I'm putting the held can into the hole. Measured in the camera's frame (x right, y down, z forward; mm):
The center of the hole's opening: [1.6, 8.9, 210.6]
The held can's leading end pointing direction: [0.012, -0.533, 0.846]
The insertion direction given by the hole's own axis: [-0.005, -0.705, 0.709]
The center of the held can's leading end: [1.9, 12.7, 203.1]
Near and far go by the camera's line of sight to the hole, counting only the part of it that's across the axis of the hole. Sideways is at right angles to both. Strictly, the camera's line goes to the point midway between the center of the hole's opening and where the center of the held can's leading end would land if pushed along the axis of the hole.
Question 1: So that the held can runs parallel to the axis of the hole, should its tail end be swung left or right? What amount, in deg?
1° right

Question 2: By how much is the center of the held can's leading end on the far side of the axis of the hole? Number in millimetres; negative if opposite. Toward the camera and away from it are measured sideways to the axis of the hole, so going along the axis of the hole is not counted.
-2.6

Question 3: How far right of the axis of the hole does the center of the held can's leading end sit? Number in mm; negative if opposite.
0.2

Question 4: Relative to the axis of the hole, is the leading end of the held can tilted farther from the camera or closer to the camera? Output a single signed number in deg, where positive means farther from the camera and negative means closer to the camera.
13
